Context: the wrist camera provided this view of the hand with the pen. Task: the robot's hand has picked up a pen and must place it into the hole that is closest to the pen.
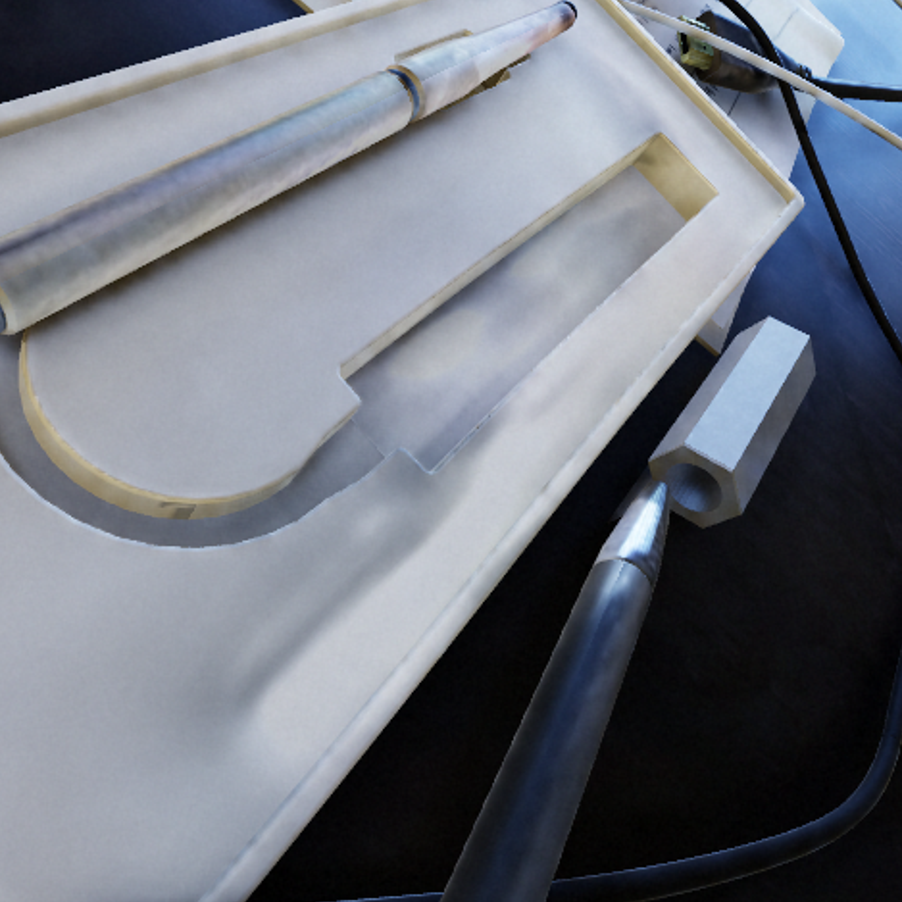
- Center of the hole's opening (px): [693, 487]
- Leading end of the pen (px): [658, 490]
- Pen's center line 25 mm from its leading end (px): [613, 601]
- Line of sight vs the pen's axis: 40°
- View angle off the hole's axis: 46°
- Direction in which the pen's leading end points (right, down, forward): [0.35, -0.43, 0.83]
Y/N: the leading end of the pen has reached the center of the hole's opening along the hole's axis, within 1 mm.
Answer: No
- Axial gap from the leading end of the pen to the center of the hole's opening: 4.6 mm
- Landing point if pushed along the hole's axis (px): [669, 473]
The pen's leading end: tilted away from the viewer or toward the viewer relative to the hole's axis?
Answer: Away
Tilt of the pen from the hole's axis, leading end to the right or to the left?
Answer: Left
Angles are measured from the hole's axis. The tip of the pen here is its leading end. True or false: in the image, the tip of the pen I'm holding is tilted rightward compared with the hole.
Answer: False
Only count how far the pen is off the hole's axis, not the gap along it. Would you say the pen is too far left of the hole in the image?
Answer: Yes
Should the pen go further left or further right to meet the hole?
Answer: right
